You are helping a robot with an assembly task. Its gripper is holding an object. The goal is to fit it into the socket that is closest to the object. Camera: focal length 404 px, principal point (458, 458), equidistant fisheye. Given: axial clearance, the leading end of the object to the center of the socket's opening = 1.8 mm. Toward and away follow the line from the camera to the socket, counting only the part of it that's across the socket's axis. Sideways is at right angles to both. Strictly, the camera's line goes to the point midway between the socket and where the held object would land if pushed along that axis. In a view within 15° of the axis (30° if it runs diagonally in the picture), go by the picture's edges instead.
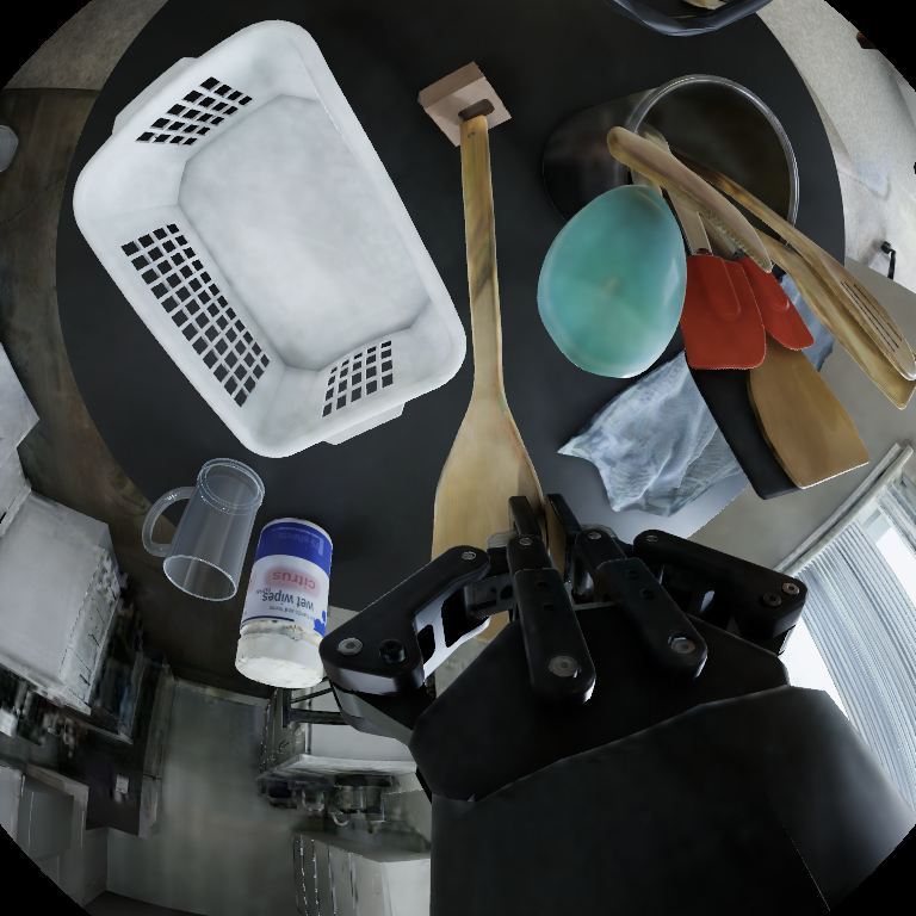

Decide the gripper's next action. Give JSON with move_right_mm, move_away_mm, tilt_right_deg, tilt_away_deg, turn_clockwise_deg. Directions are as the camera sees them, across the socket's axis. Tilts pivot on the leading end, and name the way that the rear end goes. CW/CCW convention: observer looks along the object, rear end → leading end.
{"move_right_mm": 4.9, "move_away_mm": -5.4, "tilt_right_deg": 11, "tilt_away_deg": -7, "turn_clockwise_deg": 1}
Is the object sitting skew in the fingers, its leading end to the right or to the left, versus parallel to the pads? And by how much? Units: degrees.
Right, 2°
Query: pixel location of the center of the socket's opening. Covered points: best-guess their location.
(476, 111)
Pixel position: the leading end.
(472, 121)
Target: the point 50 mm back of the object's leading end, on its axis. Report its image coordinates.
(475, 167)
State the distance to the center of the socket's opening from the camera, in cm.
30.2 cm
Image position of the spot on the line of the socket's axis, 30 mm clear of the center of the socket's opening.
(485, 130)
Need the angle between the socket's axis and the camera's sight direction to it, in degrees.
27°
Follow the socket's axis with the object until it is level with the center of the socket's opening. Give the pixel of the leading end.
(472, 120)
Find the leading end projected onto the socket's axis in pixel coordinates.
(476, 112)
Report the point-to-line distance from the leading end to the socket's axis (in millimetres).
7 mm
